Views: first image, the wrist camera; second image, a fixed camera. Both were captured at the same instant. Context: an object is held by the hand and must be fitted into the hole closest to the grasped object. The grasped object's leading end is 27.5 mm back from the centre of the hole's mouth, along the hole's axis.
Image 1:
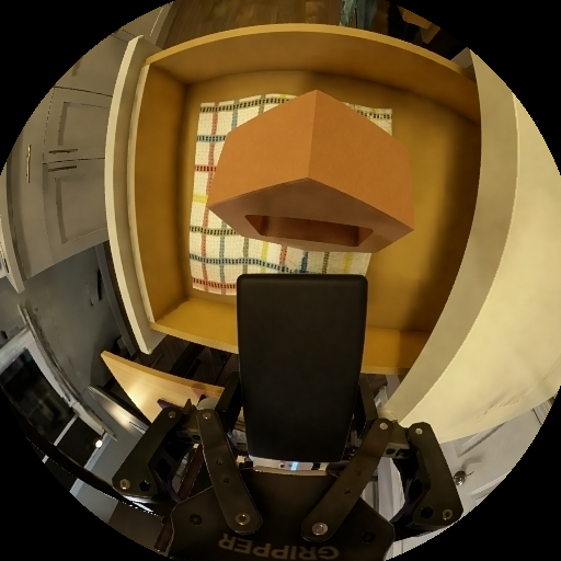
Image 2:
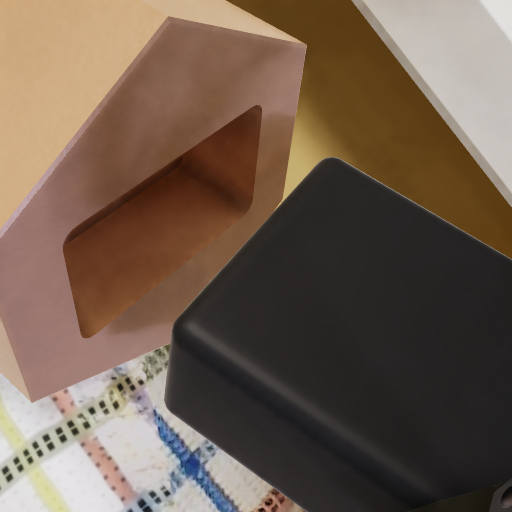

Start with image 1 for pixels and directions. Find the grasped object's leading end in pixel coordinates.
(302, 273)
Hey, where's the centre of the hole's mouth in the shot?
(308, 231)
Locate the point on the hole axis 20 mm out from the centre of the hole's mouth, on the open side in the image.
(304, 261)
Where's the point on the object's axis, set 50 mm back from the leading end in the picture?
(301, 348)
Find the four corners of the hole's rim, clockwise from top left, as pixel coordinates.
(242, 214), (375, 229), (356, 247), (260, 235)
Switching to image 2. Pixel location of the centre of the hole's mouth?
(173, 220)
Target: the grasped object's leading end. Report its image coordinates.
(243, 274)
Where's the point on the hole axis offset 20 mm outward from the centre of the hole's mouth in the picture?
(224, 257)
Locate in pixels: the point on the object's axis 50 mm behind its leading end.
(398, 375)
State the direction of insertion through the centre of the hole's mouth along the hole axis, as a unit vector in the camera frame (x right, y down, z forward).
[-0.76, -0.54, 0.37]
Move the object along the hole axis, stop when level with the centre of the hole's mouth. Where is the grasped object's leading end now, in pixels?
(173, 223)
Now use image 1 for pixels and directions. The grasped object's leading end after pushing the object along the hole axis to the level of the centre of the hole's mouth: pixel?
(308, 232)
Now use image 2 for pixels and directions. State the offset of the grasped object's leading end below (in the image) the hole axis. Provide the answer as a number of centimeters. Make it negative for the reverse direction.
0.07
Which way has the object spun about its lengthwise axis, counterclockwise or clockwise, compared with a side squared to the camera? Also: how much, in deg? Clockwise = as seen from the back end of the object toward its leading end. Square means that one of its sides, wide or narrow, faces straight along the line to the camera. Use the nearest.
Clockwise, 33 degrees
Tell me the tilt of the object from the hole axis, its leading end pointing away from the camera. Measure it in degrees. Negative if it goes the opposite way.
-9
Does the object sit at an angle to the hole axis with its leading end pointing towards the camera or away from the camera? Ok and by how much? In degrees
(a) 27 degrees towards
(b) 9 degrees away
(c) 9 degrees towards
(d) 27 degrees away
c
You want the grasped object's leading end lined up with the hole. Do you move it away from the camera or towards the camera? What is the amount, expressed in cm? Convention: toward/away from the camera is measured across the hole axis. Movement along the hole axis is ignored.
Towards, 0.04 cm
